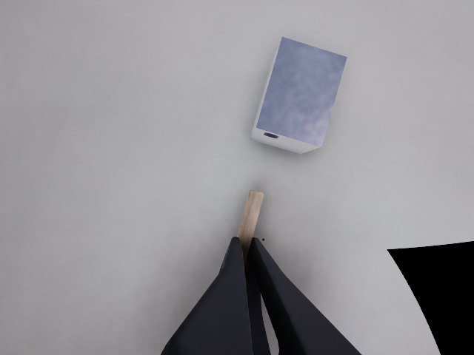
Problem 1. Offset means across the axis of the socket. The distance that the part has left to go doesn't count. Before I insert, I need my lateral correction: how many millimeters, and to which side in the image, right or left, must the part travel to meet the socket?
1 mm, left
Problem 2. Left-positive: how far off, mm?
-1 mm
